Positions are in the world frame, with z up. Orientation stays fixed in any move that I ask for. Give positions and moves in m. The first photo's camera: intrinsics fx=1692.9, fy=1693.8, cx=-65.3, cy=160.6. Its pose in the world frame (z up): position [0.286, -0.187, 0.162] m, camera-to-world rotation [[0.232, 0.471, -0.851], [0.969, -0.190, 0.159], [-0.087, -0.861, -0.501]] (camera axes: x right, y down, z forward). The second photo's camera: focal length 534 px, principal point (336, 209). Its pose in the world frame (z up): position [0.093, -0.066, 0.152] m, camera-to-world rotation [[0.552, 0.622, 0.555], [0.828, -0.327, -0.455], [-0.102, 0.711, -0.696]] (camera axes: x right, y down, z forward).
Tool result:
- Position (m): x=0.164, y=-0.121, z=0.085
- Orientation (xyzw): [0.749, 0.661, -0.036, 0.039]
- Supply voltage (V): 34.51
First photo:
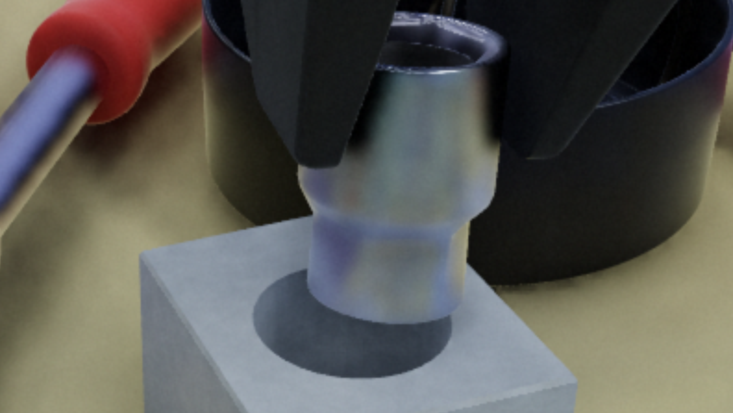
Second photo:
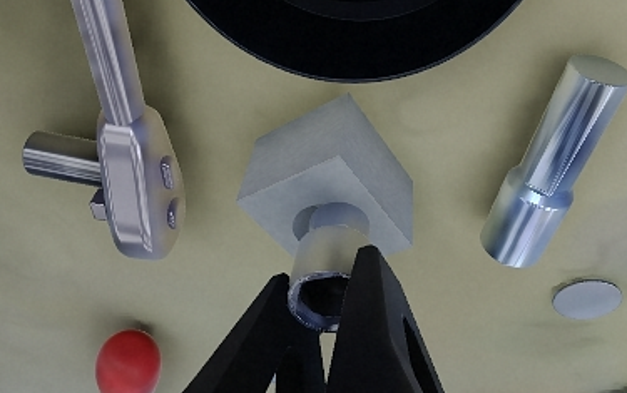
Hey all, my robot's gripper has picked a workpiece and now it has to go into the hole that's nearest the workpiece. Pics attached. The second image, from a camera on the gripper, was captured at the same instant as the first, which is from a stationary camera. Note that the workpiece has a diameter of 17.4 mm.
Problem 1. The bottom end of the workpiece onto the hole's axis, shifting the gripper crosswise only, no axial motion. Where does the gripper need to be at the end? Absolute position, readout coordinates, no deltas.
x=0.165, y=-0.125, z=0.085
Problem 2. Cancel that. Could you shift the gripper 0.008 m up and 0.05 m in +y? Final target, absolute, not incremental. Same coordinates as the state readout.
x=0.164, y=-0.071, z=0.093
